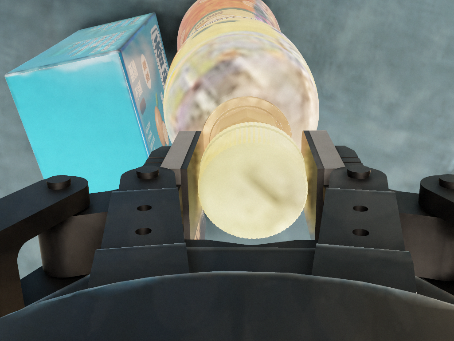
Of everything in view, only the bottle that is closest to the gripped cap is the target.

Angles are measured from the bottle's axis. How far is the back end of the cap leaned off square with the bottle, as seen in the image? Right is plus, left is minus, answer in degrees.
-4°

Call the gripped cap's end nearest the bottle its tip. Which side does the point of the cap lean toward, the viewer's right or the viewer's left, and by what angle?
The viewer's right, 4°

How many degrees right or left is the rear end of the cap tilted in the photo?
4° left.

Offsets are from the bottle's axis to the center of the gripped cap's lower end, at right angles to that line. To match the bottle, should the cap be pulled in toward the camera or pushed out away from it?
Pushed out
